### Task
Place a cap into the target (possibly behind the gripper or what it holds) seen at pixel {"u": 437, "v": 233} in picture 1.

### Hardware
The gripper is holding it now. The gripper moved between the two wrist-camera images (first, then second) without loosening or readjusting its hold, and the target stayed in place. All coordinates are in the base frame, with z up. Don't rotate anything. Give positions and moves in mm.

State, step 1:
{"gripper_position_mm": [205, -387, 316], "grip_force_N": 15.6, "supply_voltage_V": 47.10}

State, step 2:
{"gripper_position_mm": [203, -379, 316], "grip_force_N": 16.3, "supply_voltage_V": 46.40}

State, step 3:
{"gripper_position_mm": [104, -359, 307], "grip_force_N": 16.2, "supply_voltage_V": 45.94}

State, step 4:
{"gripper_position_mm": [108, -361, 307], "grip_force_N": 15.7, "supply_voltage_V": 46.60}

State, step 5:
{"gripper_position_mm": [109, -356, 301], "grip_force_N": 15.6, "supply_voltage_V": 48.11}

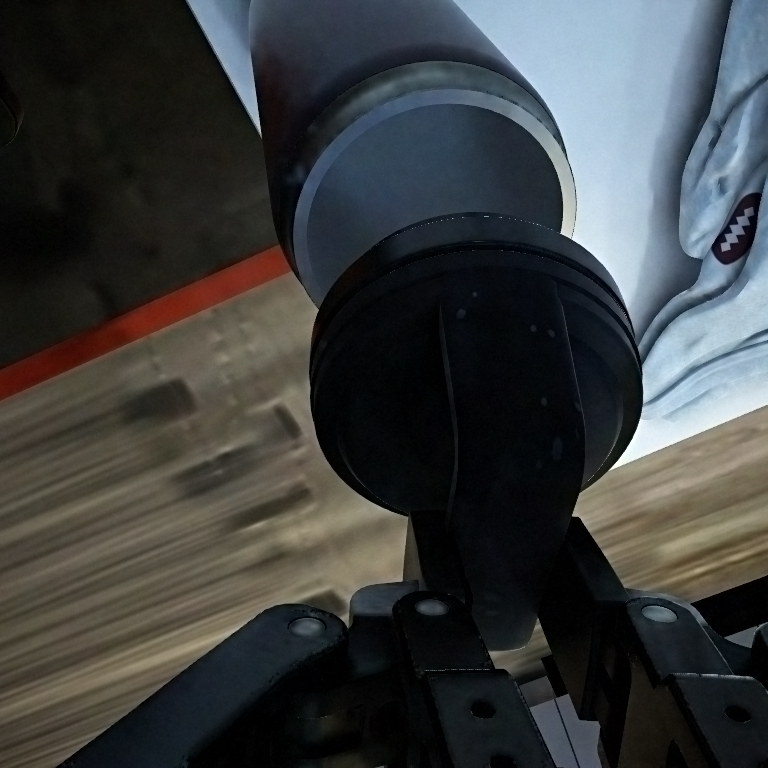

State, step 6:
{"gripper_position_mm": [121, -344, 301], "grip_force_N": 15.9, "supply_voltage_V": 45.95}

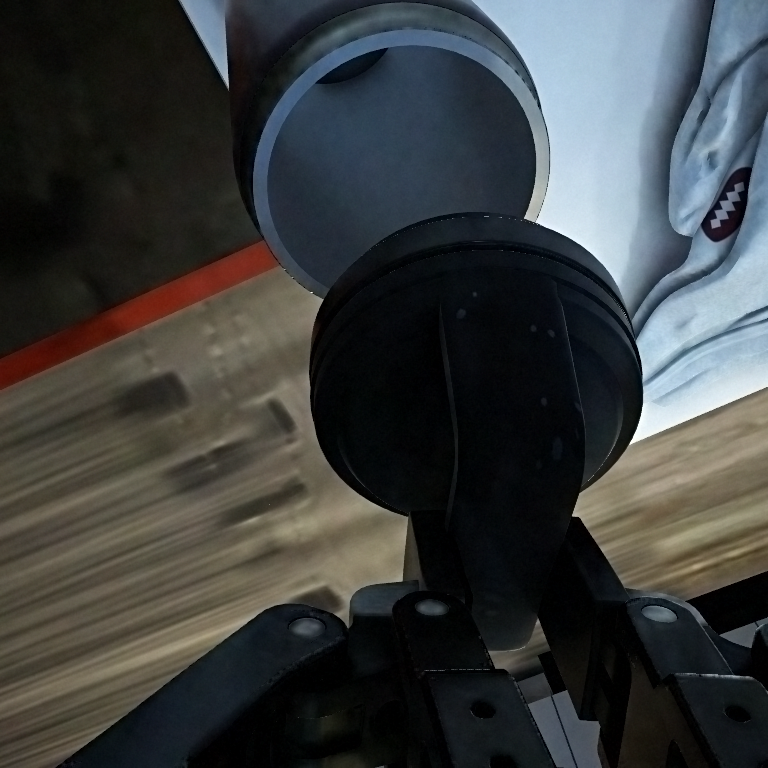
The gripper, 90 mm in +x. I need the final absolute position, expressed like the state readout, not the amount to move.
[211, -344, 301]
